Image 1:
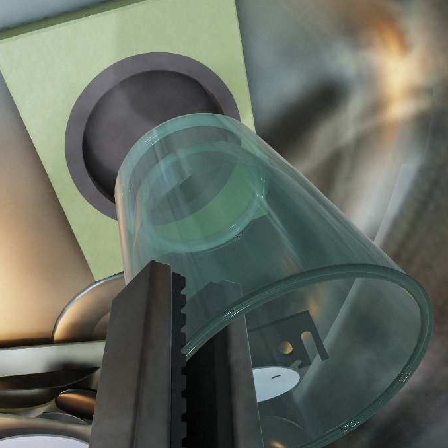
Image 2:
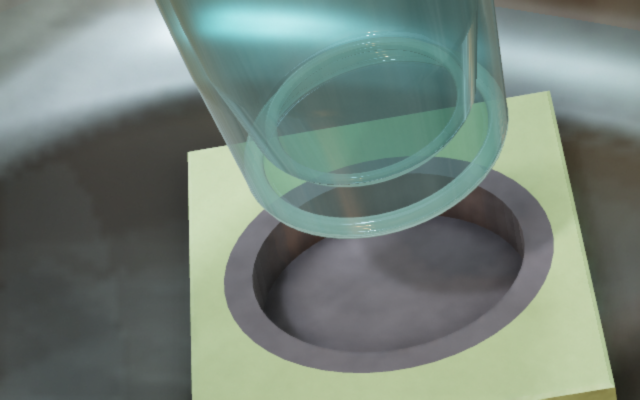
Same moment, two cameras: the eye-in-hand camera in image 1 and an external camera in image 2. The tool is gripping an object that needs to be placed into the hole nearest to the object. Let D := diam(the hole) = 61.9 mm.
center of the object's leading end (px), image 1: (194, 185)
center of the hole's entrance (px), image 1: (159, 146)
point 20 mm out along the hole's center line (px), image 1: (173, 164)
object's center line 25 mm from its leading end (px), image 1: (214, 224)
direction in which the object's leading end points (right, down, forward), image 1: [-0.33, -0.61, 0.72]
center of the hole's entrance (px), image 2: (387, 259)
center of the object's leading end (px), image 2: (377, 145)
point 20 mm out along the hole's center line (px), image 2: (373, 189)
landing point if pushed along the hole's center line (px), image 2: (401, 266)
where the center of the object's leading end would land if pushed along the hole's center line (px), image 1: (167, 151)
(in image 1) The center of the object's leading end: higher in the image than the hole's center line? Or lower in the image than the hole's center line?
lower
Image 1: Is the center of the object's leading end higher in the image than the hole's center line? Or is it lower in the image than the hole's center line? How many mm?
2.8 mm lower
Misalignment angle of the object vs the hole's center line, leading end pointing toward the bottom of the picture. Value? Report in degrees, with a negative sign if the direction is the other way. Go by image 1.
-6
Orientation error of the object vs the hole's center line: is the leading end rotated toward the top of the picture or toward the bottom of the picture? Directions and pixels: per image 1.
up
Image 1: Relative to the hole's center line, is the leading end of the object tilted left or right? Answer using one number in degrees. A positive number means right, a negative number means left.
3
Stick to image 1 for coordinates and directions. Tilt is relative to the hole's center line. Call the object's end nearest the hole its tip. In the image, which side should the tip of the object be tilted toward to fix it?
Left
